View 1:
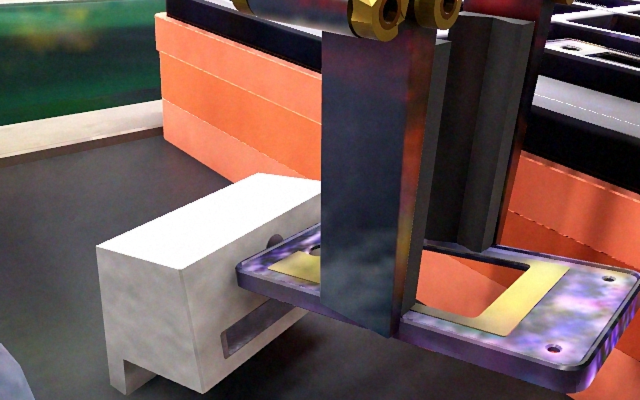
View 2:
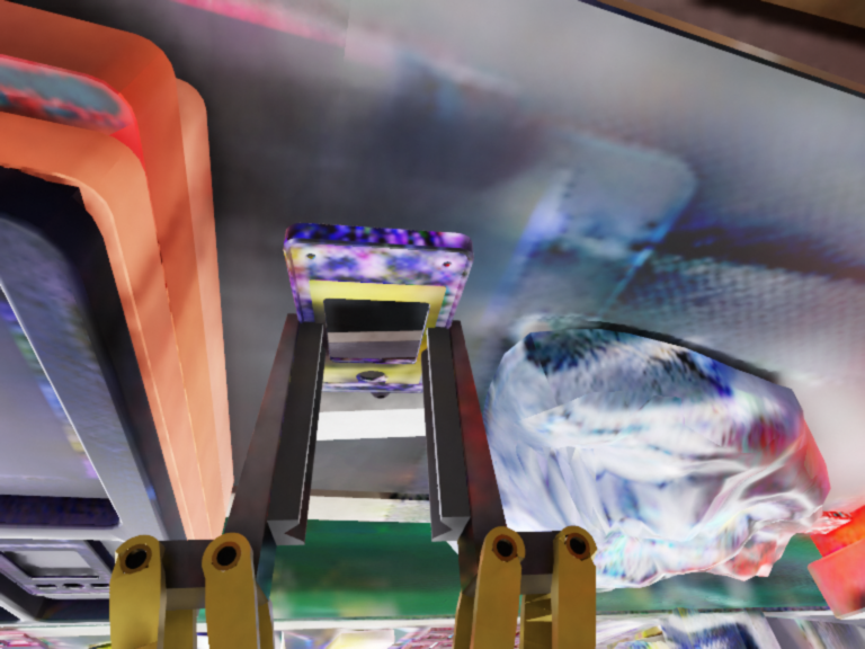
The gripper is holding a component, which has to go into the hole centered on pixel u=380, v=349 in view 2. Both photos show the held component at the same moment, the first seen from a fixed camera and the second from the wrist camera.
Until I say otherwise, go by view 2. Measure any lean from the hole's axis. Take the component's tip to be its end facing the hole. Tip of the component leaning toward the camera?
No
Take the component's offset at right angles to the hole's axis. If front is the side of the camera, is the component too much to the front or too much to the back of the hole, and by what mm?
Too much to the front, 19.5 mm.
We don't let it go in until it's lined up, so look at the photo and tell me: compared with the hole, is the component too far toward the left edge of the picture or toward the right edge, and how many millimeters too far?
Toward the left edge, 5.8 mm
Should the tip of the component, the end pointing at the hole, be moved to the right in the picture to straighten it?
Yes
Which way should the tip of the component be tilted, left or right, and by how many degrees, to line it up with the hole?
Right, 4.1 degrees
